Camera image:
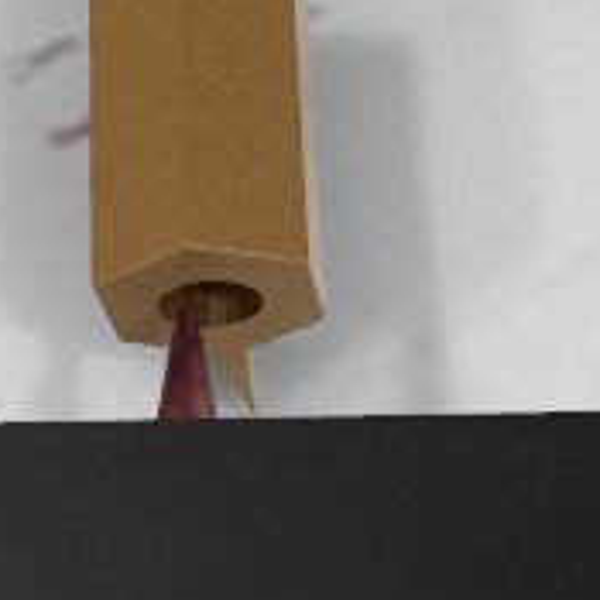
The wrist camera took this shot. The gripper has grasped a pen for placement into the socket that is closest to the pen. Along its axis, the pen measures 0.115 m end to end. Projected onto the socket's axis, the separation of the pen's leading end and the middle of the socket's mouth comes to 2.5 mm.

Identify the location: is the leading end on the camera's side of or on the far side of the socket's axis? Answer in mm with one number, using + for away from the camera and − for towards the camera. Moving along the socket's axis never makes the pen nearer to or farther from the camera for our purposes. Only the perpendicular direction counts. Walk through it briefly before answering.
Leading end at (186, 307), socket at (210, 304)
Gap along the axis ≈ 2.5 mm
Pushed straight in, it lands at (185, 284)
Its miss has a component of 20.6 px towards the camera
Scale that way ≈ 4.68 px/mm
Offset = 20.6 / 4.68 = 4.4 mm
Final answer: -4.4

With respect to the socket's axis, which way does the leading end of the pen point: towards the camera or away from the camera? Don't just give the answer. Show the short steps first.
If it were straight, the pen would be seen about 63° from end-on
It's seen about 58° from end-on
Its back end leans 63 - 58 = 5° towards the camera, so its leading end points away from the camera
Final answer: away

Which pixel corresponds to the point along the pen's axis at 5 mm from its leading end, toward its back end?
(186, 352)

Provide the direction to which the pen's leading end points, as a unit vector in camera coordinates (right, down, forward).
[0.02, -0.86, 0.51]

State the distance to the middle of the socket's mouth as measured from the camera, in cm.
20.8 cm

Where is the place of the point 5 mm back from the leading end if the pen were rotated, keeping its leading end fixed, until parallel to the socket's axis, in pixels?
(187, 354)
